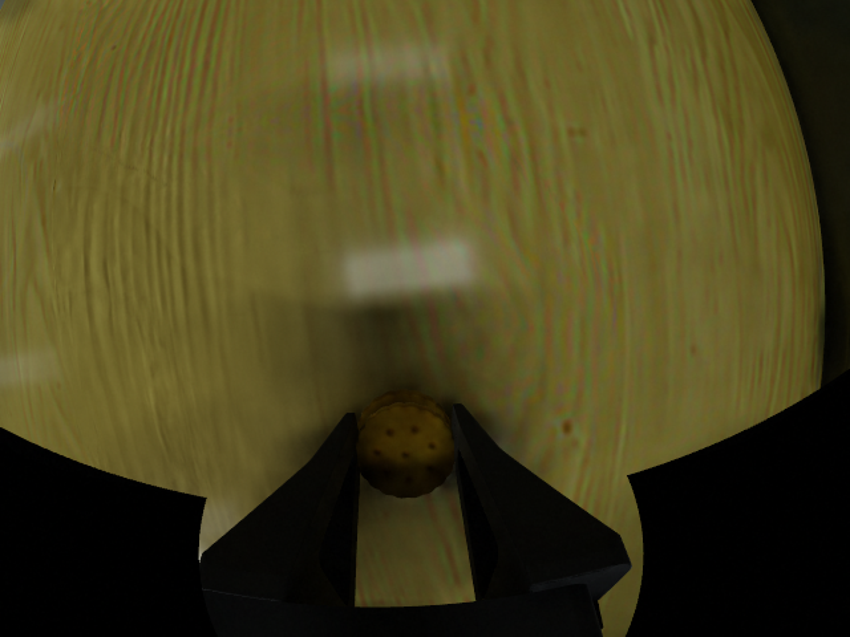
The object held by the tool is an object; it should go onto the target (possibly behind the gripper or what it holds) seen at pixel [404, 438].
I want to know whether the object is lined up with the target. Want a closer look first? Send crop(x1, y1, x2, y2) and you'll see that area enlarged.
crop(330, 330, 510, 510)
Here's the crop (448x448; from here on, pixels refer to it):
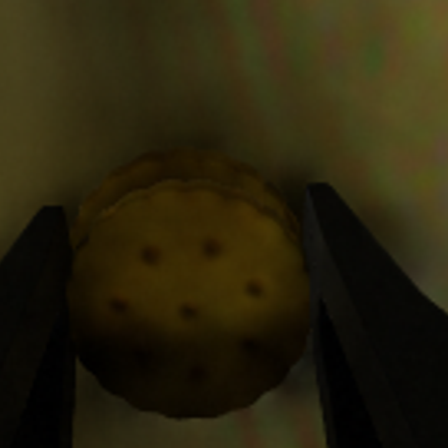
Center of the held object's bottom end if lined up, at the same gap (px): (185, 279)

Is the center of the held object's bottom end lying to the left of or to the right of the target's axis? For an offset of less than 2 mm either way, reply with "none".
none
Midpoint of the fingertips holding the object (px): (186, 228)
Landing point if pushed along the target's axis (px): (189, 286)
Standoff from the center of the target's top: 3.7 mm
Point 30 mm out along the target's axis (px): (189, 365)
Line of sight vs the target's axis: 22°

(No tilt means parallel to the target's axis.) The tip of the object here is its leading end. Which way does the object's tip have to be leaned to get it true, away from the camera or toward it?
Toward

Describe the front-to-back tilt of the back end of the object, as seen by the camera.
Leaning toward the camera
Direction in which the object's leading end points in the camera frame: [-0.07, 0.01, 1.00]
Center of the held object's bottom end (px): (189, 296)

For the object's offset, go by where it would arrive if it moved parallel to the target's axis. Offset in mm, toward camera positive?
-2.6 mm

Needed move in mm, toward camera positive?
2.6 mm
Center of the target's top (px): (185, 269)
